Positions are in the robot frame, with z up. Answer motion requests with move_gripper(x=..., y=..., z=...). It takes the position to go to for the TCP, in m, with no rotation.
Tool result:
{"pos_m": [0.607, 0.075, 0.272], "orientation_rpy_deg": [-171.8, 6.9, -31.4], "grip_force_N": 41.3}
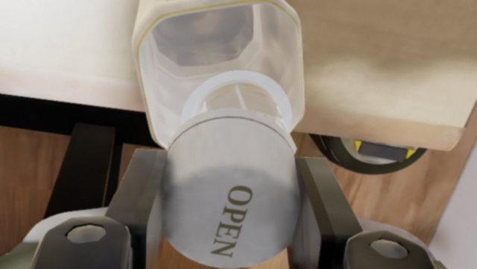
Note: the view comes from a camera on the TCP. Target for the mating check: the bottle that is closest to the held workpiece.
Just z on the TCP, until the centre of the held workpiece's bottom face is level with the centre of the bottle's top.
move_gripper(x=0.607, y=0.075, z=0.264)
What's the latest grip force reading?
41.3 N
